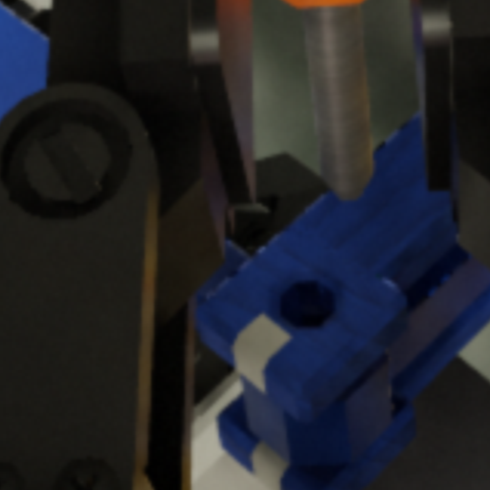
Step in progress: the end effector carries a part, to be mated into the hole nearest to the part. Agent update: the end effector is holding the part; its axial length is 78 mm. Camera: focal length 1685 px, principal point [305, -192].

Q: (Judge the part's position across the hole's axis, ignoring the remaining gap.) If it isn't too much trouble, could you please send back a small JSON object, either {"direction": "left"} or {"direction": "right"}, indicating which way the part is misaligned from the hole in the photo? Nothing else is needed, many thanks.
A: {"direction": "right"}
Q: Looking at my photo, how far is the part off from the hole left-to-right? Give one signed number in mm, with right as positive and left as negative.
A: +6.2 mm
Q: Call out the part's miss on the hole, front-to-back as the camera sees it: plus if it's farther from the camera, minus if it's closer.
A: +1.4 mm
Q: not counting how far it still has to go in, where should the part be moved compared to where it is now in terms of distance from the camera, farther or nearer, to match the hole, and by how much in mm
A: nearer, 1.4 mm
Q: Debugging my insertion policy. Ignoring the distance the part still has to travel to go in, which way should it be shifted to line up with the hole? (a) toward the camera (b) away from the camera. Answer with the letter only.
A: a
